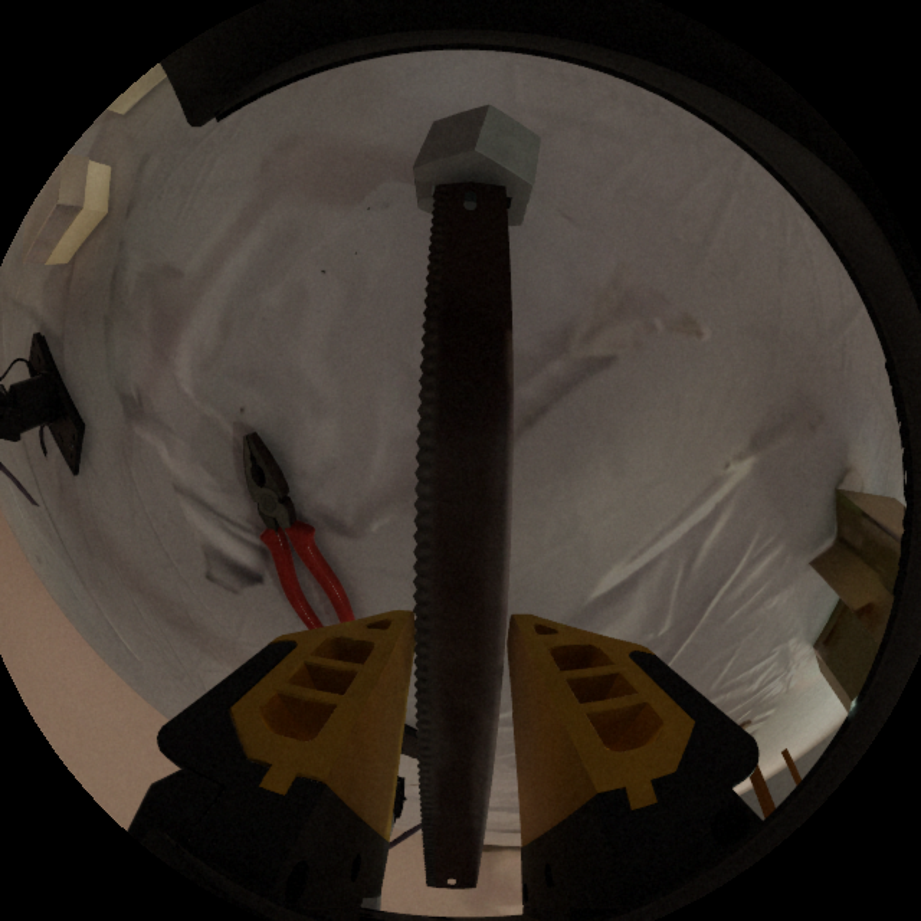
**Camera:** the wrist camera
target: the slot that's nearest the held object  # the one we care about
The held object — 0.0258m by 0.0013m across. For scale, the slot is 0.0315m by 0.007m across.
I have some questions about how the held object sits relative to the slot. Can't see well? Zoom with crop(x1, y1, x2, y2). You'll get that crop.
crop(340, 80, 610, 350)
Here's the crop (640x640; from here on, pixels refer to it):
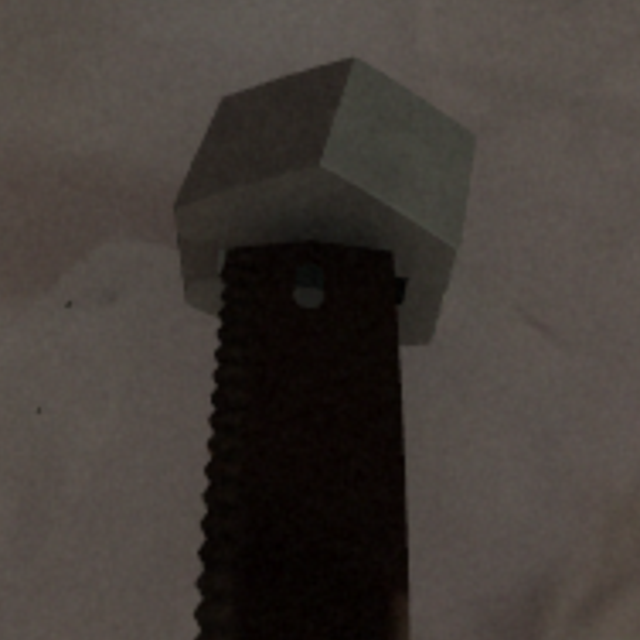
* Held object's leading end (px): [310, 243]
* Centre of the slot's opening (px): [311, 274]
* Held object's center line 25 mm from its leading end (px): [308, 350]
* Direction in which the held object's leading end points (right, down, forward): [0.03, -1.00, 0.07]
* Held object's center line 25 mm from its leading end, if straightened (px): [278, 355]
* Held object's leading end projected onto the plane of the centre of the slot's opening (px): [311, 237]

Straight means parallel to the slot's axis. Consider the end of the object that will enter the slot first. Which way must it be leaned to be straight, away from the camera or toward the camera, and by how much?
Toward the camera, 5°

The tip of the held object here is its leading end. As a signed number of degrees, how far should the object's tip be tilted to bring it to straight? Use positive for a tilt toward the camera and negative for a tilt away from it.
+5°

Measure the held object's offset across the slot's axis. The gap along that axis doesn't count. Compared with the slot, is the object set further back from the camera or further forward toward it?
Further forward

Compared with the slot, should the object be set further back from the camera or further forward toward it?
Further back

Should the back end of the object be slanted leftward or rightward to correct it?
It should be slanted leftward.

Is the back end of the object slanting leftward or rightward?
It slants rightward.
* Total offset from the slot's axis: 9.4 mm
